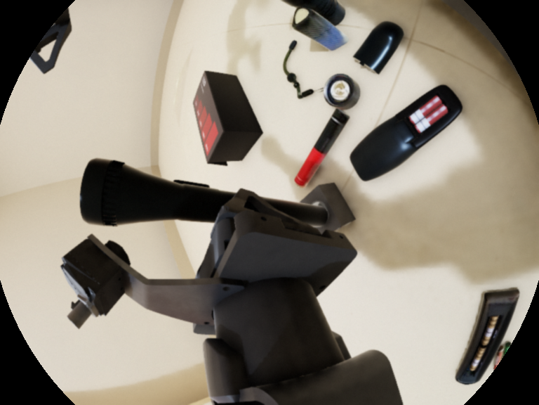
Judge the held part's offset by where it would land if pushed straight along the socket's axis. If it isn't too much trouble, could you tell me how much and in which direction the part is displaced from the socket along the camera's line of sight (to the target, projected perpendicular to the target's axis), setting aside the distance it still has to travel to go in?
2.7 mm toward the camera
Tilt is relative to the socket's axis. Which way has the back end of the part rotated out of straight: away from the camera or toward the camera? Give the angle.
Toward the camera, 6°
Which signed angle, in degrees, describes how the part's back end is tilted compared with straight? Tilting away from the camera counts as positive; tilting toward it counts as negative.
-6°
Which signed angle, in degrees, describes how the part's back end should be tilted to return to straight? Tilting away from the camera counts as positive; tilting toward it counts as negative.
+6°
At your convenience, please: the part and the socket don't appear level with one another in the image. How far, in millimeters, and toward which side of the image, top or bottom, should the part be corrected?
Toward the top, 4.8 mm
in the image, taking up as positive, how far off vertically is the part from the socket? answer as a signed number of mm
-4.8 mm
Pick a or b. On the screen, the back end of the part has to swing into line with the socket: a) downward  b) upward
a
